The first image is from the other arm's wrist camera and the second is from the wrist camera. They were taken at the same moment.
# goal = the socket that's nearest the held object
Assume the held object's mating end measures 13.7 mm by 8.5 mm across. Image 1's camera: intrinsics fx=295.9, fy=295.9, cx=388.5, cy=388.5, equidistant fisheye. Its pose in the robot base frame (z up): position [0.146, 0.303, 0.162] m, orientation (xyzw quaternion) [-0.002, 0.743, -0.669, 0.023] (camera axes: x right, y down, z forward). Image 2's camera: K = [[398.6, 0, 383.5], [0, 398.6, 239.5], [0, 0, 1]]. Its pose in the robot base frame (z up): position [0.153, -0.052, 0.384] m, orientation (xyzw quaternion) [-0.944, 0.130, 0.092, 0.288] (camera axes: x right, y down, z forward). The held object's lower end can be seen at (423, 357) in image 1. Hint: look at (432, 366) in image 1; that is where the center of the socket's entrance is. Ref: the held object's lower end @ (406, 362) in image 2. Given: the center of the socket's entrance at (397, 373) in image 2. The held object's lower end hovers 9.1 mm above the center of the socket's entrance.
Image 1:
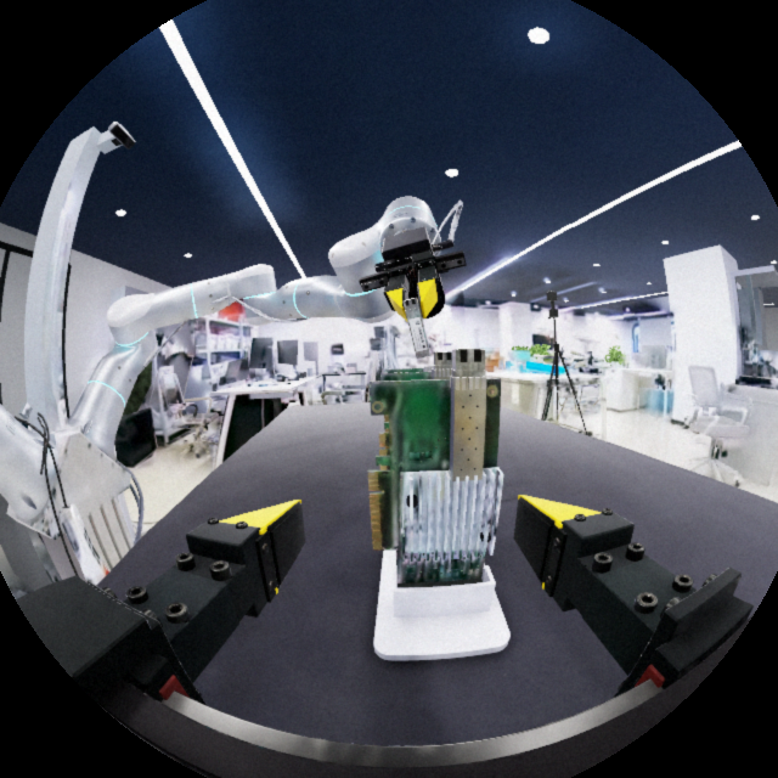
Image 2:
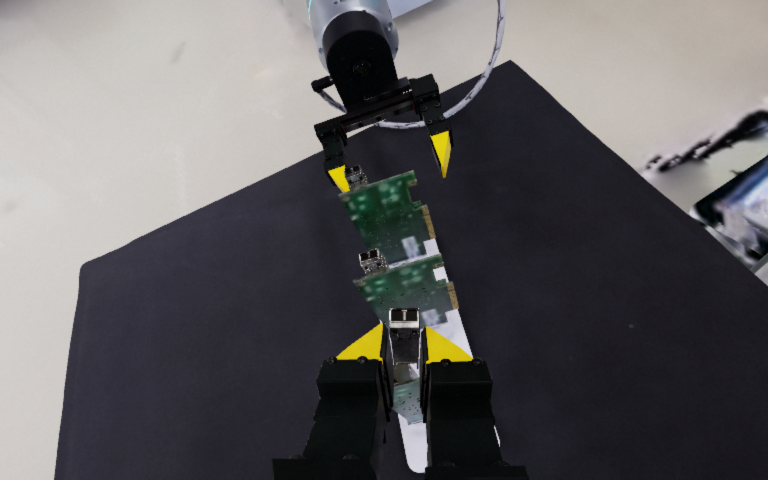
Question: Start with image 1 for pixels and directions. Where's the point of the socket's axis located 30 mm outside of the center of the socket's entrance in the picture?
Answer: (431, 335)

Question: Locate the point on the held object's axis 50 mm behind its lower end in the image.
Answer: (411, 306)

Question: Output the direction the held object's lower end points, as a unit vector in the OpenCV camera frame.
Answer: [0.23, 0.96, 0.14]

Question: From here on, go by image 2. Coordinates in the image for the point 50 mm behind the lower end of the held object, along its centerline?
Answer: (404, 322)

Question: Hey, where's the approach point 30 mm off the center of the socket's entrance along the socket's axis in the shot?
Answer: (384, 358)

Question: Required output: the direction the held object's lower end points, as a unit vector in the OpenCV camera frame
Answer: [0.06, 0.61, 0.79]

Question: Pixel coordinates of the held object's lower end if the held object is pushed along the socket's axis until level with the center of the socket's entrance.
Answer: (409, 366)

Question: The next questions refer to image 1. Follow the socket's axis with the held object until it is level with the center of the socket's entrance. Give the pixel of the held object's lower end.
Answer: (424, 366)

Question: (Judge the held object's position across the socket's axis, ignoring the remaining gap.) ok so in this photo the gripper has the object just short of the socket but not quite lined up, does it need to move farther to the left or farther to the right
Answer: farther to the right

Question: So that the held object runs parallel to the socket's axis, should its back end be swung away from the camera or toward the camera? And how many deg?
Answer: away, 3.9 degrees

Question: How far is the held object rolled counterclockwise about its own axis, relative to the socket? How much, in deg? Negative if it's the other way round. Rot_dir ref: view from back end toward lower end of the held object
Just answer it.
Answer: -12.2

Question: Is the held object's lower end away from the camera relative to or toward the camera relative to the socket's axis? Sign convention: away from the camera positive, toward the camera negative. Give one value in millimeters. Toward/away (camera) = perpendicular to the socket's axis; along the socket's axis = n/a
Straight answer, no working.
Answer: -2.5

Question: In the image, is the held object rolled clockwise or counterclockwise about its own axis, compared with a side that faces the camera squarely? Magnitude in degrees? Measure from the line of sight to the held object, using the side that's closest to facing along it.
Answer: Hard to tell from this view: probably between 30.0 degrees clockwise and 10.0 degrees counterclockwise. A closer look or another angle would help.

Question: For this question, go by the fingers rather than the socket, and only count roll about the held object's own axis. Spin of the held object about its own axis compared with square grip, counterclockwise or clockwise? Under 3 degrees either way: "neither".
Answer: neither

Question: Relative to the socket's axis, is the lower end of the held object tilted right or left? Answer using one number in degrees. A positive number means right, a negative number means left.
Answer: 11.3

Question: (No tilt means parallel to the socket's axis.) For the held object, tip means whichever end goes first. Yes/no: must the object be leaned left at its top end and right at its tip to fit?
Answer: no

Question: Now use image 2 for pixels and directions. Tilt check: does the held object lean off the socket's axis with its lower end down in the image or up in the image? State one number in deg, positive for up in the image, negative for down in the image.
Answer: -5.0
